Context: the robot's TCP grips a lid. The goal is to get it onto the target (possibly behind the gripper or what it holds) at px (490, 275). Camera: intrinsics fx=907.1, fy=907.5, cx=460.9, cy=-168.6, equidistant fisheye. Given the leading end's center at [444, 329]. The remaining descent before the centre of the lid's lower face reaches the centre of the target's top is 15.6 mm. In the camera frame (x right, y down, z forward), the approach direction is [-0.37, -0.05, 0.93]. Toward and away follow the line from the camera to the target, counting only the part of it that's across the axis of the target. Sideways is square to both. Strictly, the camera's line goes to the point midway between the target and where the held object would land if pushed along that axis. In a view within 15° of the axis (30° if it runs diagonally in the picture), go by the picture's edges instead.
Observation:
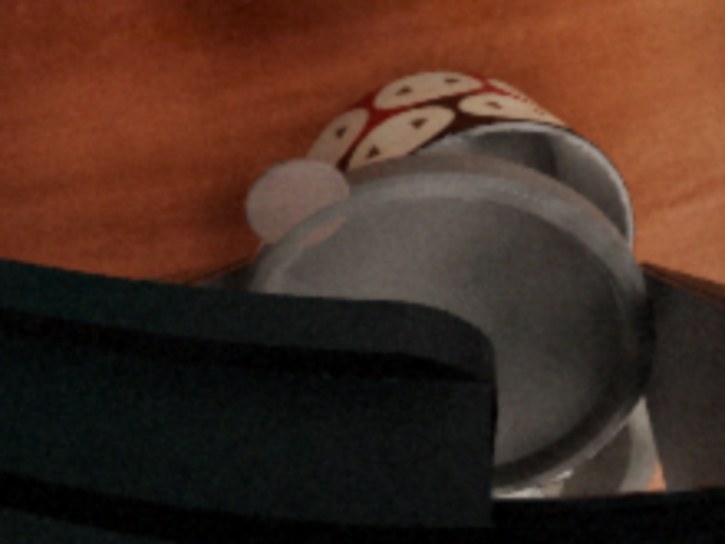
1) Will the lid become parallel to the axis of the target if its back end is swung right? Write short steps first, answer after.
Leading end at [444, 329]
10 mm back along its center line: [443, 364]
If it were straight, that would be at [467, 361]
The difference has a component of 20.4 px left
At about 6.33 px/mm, that's 20.4 / 6.33 = 3.2 mm
Its back end leans asin(3.2 / 10) = 19° that way, so its leading end points right
=> Yes
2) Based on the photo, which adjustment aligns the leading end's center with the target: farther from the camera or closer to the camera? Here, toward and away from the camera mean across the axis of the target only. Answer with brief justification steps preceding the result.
Leading end at [444, 329], target at [490, 275]
Gap along the axis ≈ 15.6 mm
Pushed straight on, it lands at [413, 284]
Its miss has a component of 36.4 px closer to the camera
Scale that way ≈ 4.29 px/mm
Offset = 36.4 / 4.29 = 8.5 mm
=> Farther
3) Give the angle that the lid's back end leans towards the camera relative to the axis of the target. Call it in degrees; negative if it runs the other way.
12
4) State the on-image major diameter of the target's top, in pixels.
334 px
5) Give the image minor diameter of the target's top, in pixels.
261 px
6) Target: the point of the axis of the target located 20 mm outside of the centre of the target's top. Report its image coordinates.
[537, 329]
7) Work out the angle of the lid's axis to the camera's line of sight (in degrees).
34 degrees
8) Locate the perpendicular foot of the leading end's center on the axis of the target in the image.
[526, 316]
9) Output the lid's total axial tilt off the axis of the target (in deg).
22 degrees
